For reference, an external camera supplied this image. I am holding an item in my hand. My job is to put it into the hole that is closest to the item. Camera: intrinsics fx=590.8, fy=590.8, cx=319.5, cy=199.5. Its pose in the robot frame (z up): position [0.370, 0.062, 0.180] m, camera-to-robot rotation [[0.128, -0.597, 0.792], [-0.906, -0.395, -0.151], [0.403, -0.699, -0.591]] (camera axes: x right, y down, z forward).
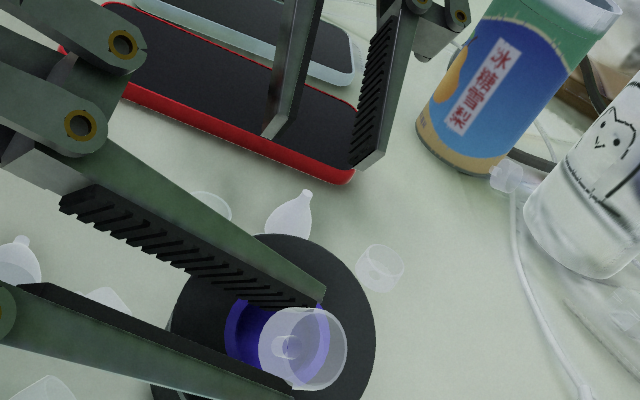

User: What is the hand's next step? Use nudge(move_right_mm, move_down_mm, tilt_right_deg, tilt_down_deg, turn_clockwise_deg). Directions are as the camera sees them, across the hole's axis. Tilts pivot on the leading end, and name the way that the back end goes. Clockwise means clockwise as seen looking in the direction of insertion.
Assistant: nudge(1.9, -4.0, -19, -6, 0)

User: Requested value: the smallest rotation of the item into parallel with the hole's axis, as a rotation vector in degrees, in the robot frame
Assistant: [-17, 0, -10]

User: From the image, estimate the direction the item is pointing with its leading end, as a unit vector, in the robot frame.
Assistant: [0.46, 0.34, -0.82]

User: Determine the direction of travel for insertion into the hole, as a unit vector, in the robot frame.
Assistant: [0.50, 0.00, -0.87]

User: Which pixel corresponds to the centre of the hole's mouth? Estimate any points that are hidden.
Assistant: (278, 334)

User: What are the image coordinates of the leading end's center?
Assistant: (279, 346)

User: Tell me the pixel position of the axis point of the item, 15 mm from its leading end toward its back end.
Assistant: (312, 348)

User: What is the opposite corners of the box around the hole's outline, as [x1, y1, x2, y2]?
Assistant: [234, 291, 320, 380]

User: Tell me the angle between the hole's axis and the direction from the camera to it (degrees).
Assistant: 14°

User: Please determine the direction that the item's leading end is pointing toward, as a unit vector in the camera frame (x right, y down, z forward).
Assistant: [-0.58, 0.16, 0.80]

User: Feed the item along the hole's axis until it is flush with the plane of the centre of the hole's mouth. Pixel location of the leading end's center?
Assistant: (271, 349)

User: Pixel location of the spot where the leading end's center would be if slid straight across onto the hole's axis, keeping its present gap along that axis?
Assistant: (286, 331)
